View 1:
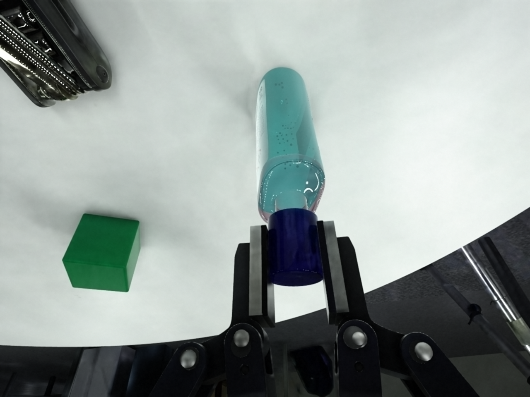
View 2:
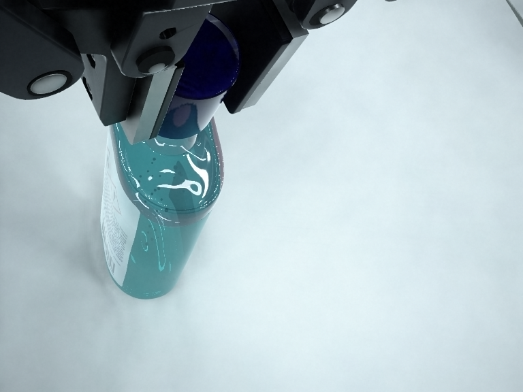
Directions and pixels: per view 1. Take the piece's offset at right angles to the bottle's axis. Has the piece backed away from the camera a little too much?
No
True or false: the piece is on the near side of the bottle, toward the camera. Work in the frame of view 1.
True
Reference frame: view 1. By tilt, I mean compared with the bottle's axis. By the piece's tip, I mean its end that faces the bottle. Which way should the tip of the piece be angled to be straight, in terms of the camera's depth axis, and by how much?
Away from the camera, 11°
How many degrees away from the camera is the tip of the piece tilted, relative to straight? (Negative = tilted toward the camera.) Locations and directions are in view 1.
-11°
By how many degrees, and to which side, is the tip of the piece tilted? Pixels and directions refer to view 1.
3° to the right
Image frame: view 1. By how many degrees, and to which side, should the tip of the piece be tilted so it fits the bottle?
3° to the left
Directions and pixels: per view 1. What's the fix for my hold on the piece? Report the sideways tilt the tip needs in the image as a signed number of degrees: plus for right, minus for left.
-3°
